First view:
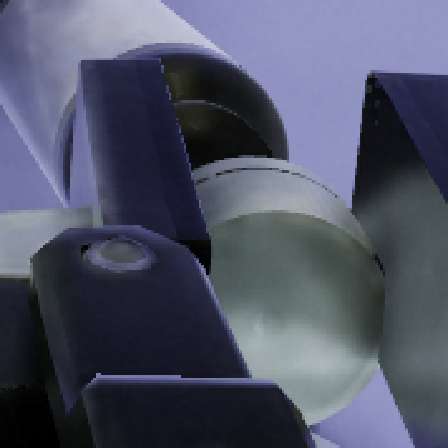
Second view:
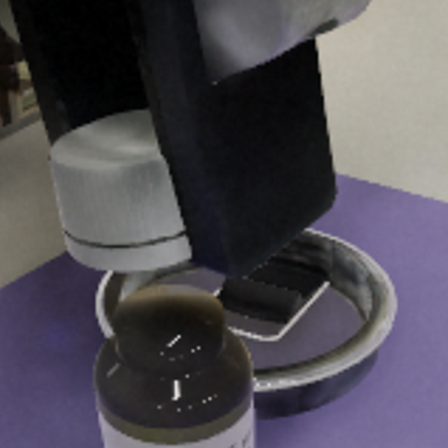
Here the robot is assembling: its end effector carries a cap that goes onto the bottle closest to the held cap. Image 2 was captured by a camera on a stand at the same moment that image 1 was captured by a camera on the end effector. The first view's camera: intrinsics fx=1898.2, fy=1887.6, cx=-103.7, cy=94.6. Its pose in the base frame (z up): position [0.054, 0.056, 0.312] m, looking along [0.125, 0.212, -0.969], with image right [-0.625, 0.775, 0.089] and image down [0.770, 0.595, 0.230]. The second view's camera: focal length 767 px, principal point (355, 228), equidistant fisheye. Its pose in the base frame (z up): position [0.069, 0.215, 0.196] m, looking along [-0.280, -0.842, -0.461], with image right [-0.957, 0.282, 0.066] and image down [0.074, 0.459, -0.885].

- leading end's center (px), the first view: (245, 266)
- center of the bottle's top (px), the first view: (199, 189)
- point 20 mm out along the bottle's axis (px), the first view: (254, 252)
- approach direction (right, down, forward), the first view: [-0.09, -0.23, 0.97]
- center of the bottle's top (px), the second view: (168, 313)
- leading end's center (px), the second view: (149, 231)
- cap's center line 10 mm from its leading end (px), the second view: (135, 159)
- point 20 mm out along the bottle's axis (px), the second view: (160, 185)
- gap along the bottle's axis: 14.7 mm
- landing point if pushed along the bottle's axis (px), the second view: (156, 325)
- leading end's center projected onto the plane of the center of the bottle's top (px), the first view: (205, 219)
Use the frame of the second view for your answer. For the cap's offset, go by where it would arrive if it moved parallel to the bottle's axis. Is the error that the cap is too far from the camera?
No
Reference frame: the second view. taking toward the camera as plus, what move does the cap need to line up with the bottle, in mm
-2.6 mm
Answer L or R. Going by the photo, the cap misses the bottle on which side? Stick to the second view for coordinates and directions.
L
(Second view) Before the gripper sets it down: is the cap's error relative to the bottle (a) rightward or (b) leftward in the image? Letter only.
b
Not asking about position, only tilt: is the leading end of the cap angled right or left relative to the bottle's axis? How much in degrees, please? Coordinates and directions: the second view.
6.5° right
